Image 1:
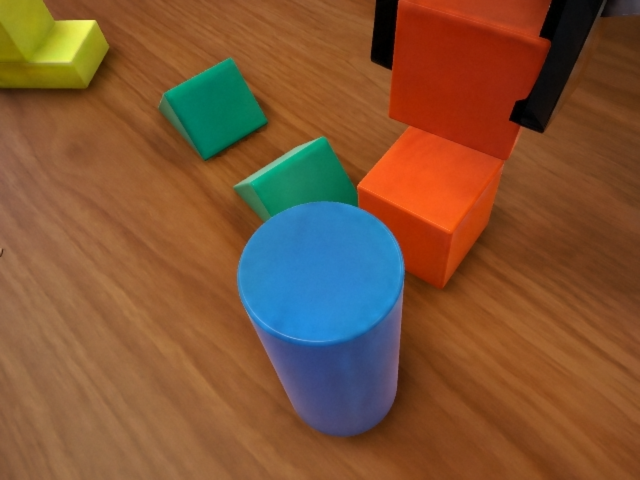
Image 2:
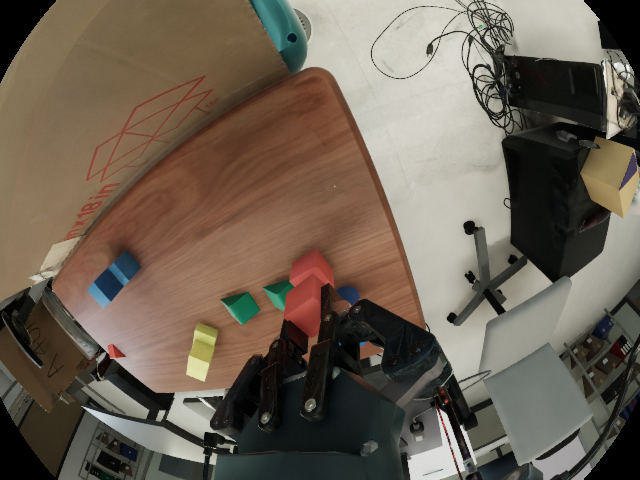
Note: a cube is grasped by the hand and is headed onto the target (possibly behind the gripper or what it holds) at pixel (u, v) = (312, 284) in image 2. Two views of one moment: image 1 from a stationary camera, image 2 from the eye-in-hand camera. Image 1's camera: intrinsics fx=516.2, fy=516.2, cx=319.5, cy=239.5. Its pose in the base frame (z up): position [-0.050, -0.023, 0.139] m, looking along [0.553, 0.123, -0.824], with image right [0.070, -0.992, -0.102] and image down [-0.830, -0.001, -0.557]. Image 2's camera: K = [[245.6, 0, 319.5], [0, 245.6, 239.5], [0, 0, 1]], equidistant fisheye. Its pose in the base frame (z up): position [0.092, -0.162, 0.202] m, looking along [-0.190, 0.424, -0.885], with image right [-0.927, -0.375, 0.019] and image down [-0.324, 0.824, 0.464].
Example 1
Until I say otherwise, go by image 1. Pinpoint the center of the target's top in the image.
[431, 172]

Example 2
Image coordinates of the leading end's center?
[469, 100]

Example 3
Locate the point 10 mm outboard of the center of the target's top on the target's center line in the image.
[434, 146]

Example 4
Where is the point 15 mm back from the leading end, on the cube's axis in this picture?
[483, 45]

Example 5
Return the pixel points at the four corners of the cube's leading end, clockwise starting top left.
[438, 47], [549, 82], [506, 163], [386, 118]

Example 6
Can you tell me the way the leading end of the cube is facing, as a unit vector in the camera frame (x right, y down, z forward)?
[0.04, 0.55, 0.84]

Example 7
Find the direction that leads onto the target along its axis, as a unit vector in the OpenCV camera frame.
[0.10, 0.56, 0.82]

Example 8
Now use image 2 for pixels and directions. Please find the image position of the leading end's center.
[311, 294]

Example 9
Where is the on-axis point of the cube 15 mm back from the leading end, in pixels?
[312, 306]

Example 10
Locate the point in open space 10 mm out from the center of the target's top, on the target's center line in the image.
[312, 292]

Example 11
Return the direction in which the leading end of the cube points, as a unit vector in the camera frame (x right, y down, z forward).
[-0.05, -0.42, 0.91]

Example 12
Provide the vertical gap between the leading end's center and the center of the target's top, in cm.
2.23

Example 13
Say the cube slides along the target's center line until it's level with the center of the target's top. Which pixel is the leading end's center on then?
[312, 277]

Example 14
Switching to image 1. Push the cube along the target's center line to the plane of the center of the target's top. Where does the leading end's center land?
[458, 164]

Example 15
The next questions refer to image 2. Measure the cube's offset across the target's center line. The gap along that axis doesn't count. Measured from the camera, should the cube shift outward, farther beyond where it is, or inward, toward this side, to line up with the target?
Outward

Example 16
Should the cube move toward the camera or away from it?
away

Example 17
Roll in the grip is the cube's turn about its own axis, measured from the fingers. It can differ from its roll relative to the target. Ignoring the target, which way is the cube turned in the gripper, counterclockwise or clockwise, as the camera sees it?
It's turned counterclockwise in the gripper.

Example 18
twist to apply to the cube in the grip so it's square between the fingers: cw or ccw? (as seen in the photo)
cw

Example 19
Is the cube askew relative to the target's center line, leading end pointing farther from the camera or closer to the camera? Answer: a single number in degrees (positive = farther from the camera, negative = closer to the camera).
+3

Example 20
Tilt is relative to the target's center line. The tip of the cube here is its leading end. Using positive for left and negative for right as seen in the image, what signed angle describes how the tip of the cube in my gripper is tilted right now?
2°

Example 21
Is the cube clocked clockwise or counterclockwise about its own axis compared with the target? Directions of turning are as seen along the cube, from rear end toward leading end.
counterclockwise

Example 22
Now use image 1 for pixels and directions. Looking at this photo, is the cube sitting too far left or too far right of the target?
It's sitting too far right.

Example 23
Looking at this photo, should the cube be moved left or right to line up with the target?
It should be moved left.
